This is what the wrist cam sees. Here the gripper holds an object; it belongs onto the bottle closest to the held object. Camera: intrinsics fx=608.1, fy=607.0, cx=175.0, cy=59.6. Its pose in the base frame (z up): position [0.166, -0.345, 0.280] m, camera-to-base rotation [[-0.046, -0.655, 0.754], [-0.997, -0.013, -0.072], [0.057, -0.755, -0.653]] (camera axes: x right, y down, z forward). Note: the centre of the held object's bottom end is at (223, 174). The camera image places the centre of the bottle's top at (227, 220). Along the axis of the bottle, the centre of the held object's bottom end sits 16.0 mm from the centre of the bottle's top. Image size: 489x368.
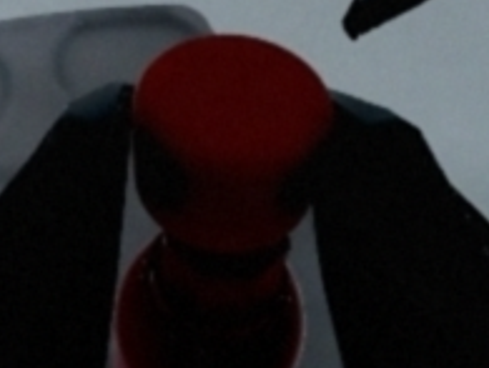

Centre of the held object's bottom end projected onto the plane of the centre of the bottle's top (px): (213, 227)
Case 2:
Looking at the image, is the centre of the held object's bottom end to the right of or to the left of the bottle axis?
Left
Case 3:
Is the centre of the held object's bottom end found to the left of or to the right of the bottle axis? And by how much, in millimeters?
2.3 mm left
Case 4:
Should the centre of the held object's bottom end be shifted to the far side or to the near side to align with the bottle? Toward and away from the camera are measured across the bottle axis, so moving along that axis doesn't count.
Far side
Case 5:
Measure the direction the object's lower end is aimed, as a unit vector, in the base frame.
[0.01, -0.02, -1.00]
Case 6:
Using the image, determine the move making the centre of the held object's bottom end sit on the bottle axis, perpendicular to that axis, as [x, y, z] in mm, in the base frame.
[1.5, -2.8, 0.0]
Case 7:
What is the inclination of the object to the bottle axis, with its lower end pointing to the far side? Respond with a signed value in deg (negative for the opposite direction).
1
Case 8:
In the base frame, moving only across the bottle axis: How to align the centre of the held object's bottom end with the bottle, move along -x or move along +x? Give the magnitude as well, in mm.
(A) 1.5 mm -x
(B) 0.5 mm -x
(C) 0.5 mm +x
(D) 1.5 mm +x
D
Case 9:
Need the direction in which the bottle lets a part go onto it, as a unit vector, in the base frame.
[0.00, 0.00, -1.00]
